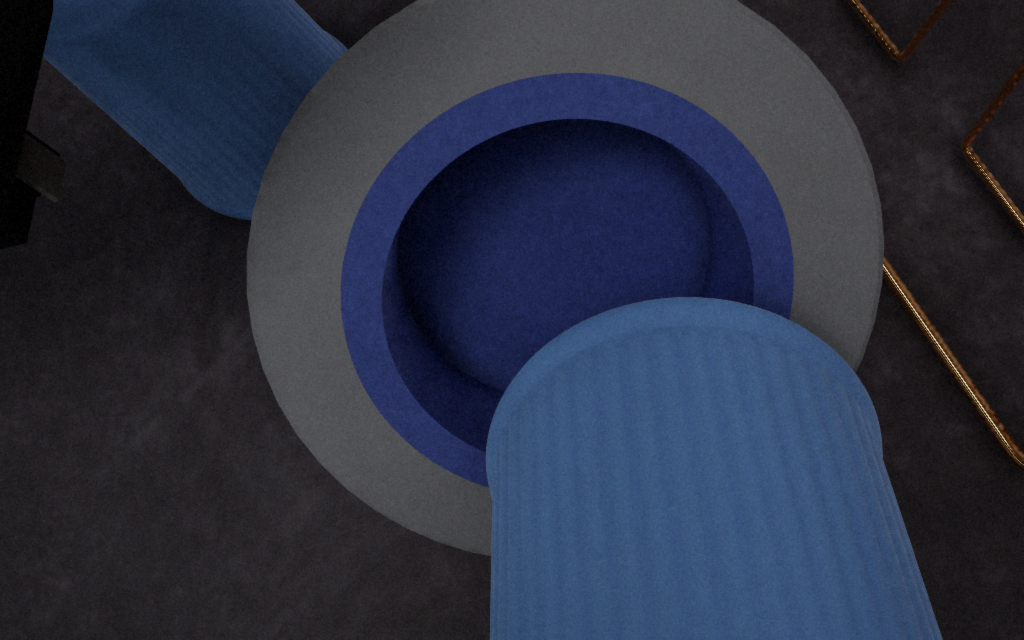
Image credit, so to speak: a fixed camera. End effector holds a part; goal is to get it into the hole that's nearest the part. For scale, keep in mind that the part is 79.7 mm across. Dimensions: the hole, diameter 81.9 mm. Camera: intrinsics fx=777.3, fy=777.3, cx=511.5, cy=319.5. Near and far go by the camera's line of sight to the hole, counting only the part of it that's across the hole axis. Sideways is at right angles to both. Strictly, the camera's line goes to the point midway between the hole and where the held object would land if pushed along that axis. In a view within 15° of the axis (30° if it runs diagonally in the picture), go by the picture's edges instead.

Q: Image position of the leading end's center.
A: [676, 467]
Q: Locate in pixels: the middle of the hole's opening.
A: [568, 308]
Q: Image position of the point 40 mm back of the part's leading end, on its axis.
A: [699, 620]
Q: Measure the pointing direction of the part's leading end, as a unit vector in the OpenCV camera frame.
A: [0.10, -0.46, 0.88]
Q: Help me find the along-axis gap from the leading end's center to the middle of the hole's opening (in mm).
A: 22.2 mm
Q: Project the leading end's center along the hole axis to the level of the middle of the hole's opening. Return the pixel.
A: [654, 414]
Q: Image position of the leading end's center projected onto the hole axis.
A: [581, 351]
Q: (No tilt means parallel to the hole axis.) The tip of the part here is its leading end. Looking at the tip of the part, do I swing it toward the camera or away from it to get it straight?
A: Away
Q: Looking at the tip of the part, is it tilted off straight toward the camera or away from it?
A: Toward
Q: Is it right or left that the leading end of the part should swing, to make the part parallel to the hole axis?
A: left
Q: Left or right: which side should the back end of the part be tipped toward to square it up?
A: Right
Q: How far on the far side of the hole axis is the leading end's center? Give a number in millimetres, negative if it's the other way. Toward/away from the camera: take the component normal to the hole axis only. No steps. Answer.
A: 32.7
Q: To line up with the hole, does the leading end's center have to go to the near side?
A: yes
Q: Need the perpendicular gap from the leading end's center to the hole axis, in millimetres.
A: 34.2 mm
